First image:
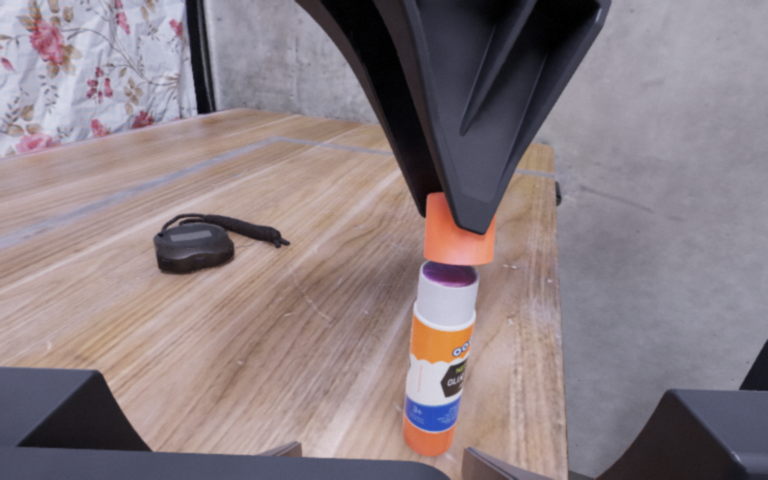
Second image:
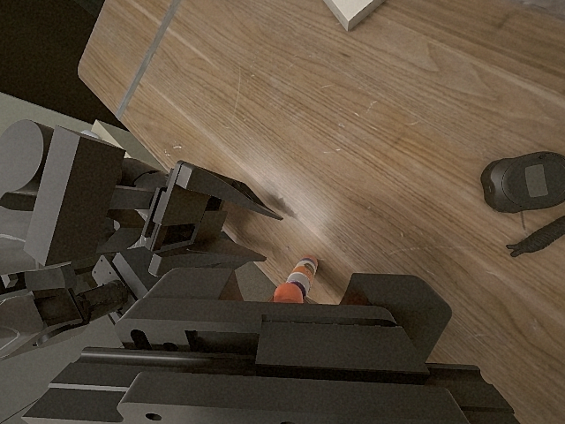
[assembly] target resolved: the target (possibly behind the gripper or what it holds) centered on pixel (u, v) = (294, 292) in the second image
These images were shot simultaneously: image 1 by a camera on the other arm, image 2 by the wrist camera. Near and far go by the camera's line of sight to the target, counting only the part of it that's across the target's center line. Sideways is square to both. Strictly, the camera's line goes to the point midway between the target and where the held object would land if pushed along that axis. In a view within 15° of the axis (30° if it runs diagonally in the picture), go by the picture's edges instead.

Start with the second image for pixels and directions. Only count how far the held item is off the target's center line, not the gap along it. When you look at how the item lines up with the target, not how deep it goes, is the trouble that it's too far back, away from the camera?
Yes
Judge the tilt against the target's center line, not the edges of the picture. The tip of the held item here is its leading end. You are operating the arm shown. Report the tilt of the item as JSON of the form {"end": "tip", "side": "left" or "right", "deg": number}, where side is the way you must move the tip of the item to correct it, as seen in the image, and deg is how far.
{"end": "tip", "side": "right", "deg": 16}
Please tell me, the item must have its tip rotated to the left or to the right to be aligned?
To the right.
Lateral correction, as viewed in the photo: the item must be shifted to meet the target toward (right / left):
Right
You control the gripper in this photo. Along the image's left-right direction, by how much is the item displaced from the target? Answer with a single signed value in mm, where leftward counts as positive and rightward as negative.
+3 mm
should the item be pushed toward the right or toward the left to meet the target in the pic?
toward the right
